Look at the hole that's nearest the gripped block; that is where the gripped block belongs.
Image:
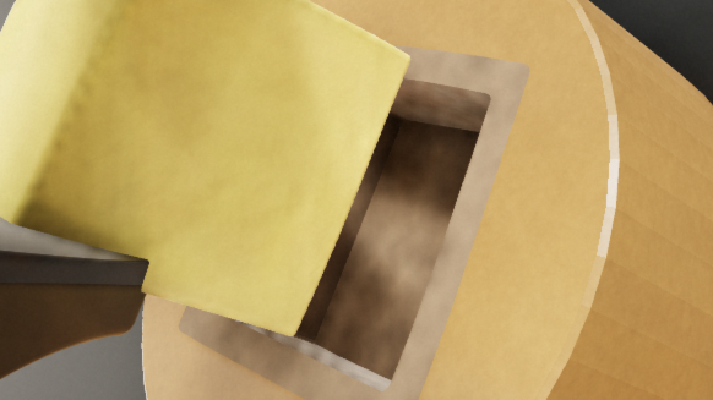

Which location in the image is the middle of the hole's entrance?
(343, 206)
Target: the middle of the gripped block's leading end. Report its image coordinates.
(285, 162)
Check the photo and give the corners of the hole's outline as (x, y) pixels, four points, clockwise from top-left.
(308, 64), (496, 92), (388, 395), (207, 308)
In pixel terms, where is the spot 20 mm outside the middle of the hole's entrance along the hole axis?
(227, 151)
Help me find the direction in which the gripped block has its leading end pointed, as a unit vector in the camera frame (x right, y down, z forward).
[0.72, 0.44, 0.53]
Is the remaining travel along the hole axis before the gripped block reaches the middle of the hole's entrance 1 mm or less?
No
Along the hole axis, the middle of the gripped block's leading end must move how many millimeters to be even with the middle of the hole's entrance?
11 mm
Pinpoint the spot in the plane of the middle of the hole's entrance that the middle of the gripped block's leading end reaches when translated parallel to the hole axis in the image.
(343, 190)
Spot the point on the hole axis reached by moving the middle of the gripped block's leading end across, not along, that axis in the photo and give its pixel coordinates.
(284, 178)
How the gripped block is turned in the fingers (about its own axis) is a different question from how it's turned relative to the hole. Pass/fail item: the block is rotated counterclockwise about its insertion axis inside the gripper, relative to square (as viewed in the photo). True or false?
False
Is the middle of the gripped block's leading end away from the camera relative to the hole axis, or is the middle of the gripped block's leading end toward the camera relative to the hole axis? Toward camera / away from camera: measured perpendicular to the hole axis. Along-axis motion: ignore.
Away
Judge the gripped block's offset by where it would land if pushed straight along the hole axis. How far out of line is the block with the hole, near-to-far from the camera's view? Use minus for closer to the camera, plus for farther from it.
+1 mm
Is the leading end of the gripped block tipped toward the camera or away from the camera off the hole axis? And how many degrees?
6° toward
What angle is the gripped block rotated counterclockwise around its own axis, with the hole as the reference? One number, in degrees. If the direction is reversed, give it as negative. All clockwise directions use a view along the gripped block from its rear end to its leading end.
-5
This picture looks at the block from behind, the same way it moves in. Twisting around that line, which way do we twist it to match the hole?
Counterclockwise.
